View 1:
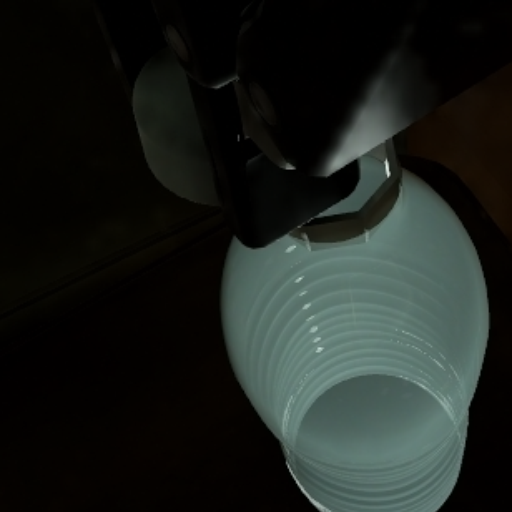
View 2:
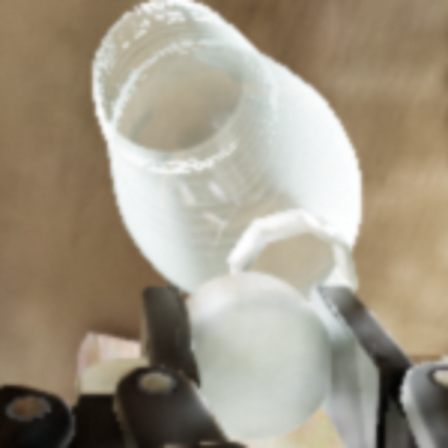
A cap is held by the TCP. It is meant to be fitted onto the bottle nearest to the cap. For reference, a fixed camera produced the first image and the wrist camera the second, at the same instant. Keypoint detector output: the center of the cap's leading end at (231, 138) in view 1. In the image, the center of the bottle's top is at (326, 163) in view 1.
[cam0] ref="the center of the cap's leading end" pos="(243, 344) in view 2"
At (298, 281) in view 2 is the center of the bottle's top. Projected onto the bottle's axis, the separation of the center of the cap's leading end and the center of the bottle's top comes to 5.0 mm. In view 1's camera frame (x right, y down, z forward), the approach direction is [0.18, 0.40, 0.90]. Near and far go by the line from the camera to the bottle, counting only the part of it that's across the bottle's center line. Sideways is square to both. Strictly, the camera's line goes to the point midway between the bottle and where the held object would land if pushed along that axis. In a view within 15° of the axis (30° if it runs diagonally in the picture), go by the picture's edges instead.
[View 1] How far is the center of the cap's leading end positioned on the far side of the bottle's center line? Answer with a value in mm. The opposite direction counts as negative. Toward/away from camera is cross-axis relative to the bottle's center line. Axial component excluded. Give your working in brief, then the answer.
View 1: leading end at (231, 138), bottle at (326, 163)
View 2: leading end at (243, 344), bottle at (298, 281)
Let g be the gap along the axis, d the offset away from view 1's camera, and s the offset to the right in view 1
s ≈ -14.2 mm
In view 1 it looks 7.2 mm out along the axis: 0.59 g + 0.8 d + 0.07 s = 7.2
In view 2 it looks 5.2 mm out along the axis: 0.51 g - 0.69 d - 0.51 s = 5.2
Solving: g = 4.9 mm, d = 6.6 mm
=> 6.6
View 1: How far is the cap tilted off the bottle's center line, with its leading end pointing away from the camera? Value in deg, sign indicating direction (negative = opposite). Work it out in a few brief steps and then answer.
Leading end at (231, 138)
10 mm back along its center line: (225, 92)
If it were straight, that would be at (218, 98)
The difference has a component of 4.0 px away from the camera
At about 4.92 px/mm, that's 4.0 / 4.92 = 0.8 mm
Its back end leans asin(0.8 / 10) = 5° that way, so its leading end points toward the camera
=> -5
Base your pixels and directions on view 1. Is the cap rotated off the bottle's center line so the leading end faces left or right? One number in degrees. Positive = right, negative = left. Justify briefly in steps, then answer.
Leading end at (231, 138)
10 mm back along its center line: (225, 92)
If it were straight, that would be at (218, 98)
The difference has a component of 8.7 px right
At about 6.39 px/mm, that's 8.7 / 6.39 = 1.4 mm
Its back end leans asin(1.4 / 10) = 8° that way, so its leading end points left
=> -8
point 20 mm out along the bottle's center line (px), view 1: (311, 82)
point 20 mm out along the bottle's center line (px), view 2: (329, 333)
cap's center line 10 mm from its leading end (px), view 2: (254, 364)
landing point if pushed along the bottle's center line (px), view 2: (238, 331)
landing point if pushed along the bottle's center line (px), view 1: (238, 156)
